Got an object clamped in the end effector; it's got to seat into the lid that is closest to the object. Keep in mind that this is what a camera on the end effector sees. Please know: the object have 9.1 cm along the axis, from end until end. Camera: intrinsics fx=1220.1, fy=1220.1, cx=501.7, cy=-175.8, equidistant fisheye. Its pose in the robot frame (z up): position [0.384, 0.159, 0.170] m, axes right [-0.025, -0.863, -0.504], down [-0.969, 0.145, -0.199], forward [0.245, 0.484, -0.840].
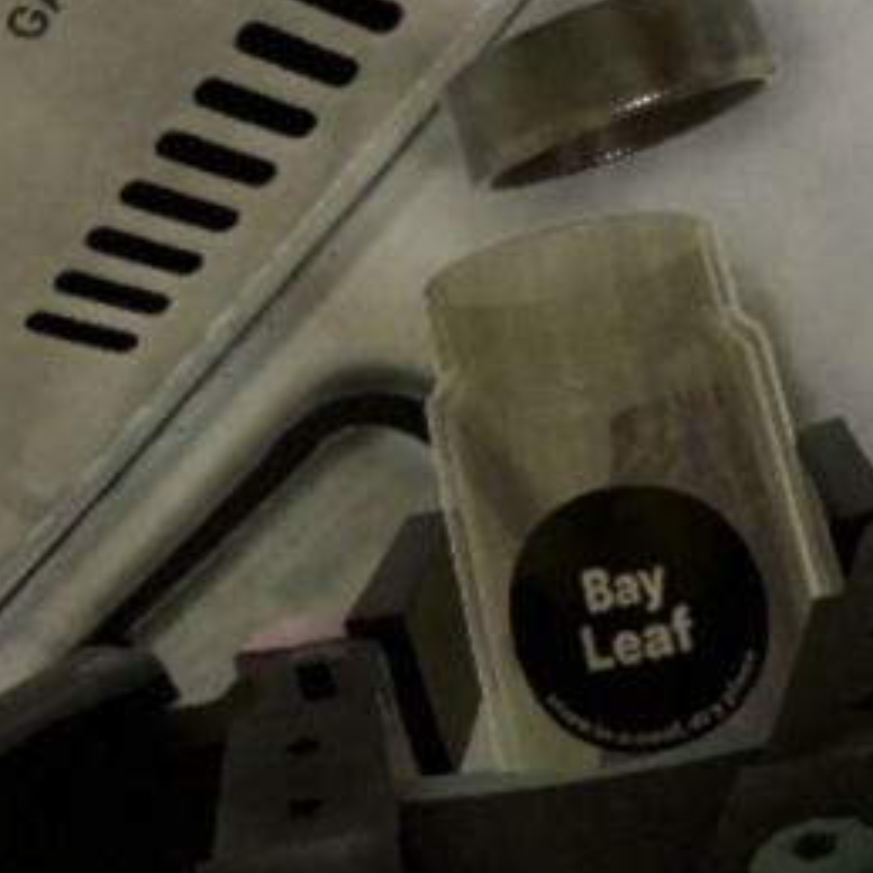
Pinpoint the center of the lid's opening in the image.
[628, 137]

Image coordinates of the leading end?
[569, 264]

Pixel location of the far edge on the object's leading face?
[583, 294]

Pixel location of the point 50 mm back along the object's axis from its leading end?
[662, 646]

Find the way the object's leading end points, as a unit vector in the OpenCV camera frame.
[-0.20, -0.79, 0.58]

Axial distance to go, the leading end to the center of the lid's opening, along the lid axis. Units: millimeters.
13.3 mm

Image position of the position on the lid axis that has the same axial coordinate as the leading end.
[663, 230]

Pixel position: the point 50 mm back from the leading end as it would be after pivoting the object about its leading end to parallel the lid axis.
[702, 620]

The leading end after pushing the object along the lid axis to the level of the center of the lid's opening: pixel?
[534, 168]

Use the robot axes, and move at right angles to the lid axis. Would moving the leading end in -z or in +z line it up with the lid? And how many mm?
-z, 8.9 mm

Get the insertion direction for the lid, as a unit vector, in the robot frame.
[0.94, 0.35, 0.01]

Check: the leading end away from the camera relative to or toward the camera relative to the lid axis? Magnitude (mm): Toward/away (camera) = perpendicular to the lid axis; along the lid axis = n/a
Unclear from this view: somewhere between 14.0 mm toward and 1.0 mm away. I'd look again from closer, or from another side.

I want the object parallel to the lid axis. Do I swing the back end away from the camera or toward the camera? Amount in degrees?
away, 12 degrees

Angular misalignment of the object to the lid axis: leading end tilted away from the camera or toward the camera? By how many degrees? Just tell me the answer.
away, 12 degrees
